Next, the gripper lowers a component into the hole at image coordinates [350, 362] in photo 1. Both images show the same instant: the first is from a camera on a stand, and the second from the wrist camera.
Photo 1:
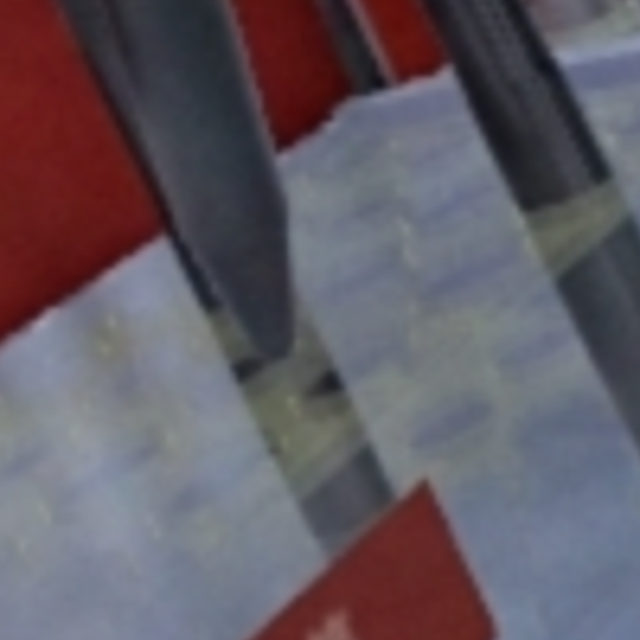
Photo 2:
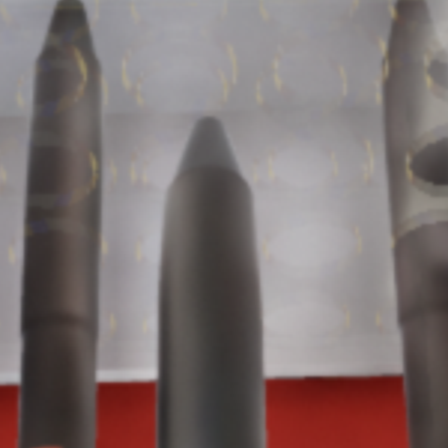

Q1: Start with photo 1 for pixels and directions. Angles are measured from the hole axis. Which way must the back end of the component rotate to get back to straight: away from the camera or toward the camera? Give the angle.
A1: Away from the camera, 7°
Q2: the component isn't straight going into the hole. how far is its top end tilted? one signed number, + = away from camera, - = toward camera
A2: -7°
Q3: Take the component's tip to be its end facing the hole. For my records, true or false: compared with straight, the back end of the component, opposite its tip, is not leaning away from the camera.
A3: True
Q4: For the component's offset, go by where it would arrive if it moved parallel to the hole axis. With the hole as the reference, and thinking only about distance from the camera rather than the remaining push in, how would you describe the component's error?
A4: Further from the camera than the target
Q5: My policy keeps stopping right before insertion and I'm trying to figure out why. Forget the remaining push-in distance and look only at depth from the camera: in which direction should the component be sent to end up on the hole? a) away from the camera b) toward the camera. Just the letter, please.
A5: b
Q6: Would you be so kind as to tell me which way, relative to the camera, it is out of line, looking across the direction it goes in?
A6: Away from the camera
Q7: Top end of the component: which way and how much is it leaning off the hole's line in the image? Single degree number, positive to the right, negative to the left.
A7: 6°
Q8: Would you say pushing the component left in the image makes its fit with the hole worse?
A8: Yes
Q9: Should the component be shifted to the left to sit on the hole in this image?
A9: No
